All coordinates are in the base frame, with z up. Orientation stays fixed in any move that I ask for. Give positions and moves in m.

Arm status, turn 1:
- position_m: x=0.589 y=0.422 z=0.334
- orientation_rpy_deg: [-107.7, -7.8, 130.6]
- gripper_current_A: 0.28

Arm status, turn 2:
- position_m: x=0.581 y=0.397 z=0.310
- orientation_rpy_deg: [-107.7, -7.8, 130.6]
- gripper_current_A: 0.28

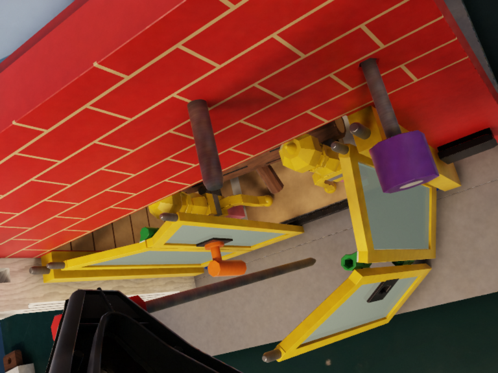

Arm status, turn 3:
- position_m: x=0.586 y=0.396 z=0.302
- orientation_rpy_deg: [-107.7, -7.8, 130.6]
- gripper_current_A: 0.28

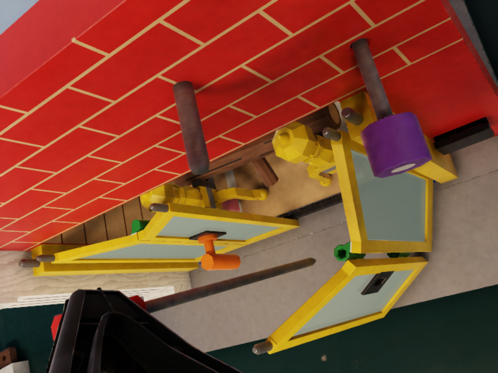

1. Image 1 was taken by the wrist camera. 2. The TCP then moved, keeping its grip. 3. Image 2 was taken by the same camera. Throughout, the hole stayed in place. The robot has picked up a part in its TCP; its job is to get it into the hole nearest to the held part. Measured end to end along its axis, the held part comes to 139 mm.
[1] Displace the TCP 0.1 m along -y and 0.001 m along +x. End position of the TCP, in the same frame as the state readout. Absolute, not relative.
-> x=0.587 y=0.296 z=0.302
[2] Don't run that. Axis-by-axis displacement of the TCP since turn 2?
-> x=0.005 y=-0.001 z=-0.008
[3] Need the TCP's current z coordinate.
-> 0.302
